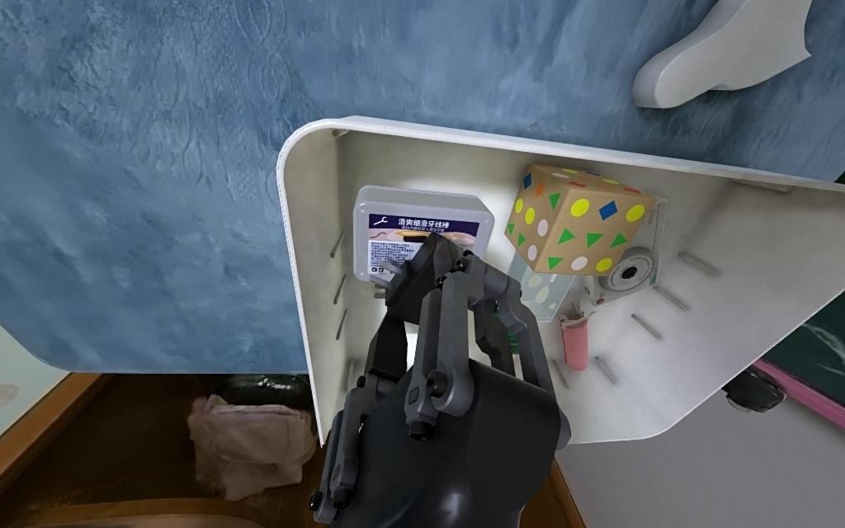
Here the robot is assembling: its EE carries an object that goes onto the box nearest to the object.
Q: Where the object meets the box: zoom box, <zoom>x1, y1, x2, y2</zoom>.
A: <zoom>300, 130, 550, 380</zoom>
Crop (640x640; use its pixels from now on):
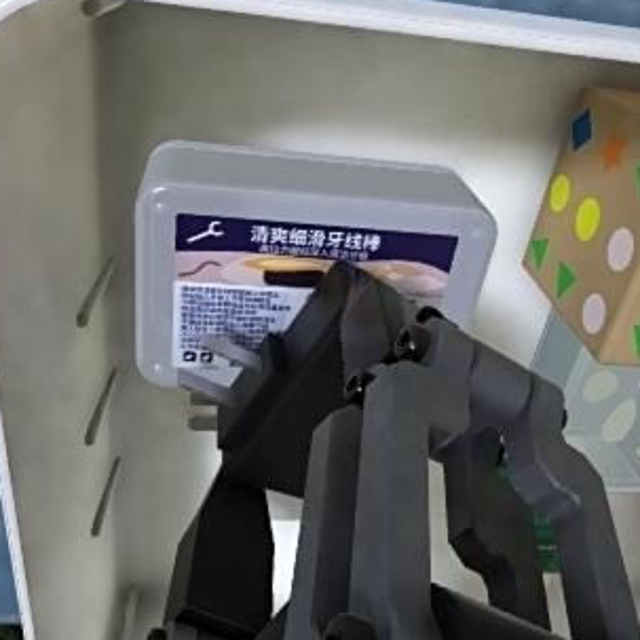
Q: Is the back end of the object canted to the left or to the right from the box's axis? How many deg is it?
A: 0°
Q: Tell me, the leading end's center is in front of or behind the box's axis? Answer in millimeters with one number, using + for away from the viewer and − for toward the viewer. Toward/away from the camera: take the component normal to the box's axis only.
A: +18
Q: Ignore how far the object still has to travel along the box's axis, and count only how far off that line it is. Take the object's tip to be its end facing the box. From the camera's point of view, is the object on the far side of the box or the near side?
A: The far side
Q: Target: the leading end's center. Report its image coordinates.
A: [324, 364]
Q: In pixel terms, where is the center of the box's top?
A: [312, 304]
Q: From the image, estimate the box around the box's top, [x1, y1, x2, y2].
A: [134, 179, 507, 400]
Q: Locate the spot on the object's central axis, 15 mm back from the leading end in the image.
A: [331, 398]
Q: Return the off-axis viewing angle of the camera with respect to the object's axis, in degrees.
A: 37°
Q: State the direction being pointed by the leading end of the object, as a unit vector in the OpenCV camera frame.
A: [-0.12, -0.56, 0.82]
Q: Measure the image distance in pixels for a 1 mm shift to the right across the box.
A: 3.8
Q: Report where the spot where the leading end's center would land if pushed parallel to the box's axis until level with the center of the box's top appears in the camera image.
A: [323, 359]
